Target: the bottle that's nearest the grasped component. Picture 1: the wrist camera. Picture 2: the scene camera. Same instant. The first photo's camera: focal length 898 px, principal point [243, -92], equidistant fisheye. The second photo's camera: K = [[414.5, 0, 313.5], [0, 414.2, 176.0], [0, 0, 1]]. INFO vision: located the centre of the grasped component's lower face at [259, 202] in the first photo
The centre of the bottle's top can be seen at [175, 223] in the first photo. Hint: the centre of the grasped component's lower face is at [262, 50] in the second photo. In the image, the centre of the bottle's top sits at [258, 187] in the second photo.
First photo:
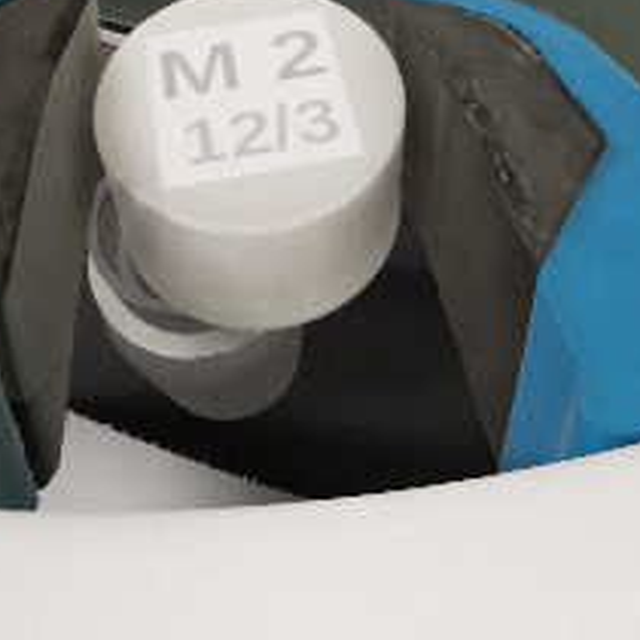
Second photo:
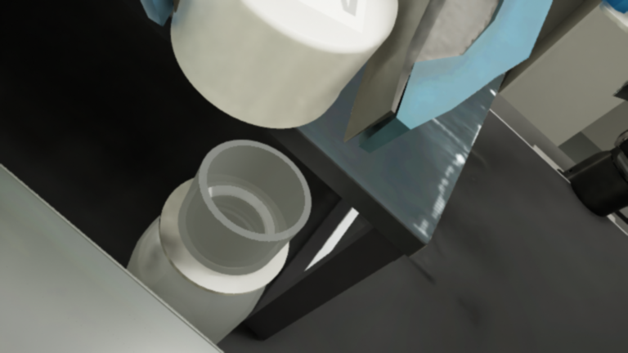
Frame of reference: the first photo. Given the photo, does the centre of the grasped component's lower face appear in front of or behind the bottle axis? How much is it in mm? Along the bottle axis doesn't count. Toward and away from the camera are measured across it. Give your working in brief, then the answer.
The first photo: leading end at [259, 202], bottle at [175, 223]
The second photo: leading end at [262, 50], bottle at [258, 187]
Let g be the gap along the axis, d the offset away from the first photo's camera, and s the offset to the right in the first photo
s ≈ 14.4 mm
In the first photo it looks -1.5 mm out along the axis: 0.31 g + 0.94 d - 0.13 s = -1.5
In the second photo it looks 27.0 mm out along the axis: 0.65 g - 0.7 d - 0.31 s = 27.0
Solving: g = 36.0 mm, d = -11.5 mm
So: in front, 11.5 mm
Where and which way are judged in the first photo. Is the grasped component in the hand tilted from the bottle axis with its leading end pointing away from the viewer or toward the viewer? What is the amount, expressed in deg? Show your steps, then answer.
If it were straight, the grasped component would be seen about 18° from end-on
It's seen about 31° from end-on
Its tail end leans 31 - 18 = 13° away from the viewer, so its leading end points toward the viewer
So: toward, 13°
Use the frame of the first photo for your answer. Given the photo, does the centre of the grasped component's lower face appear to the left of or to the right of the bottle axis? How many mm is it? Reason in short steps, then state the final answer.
Leading end at [259, 202], bottle at [175, 223]
Gap along the axis ≈ 36.3 mm
Pushed straight on, it lands at [264, 262]
Its miss has a component of 76.8 px to the right
Scale that way ≈ 5.35 px/mm
Offset = 76.8 / 5.35 = 14.4 mm
So: right, 14.4 mm
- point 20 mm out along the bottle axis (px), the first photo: [162, 189]
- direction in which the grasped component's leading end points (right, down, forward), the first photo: [0.07, 0.76, 0.65]
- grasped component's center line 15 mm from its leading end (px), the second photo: [286, 5]
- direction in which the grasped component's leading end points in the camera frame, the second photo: [-0.44, 0.37, 0.82]
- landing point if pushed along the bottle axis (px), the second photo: [215, 143]
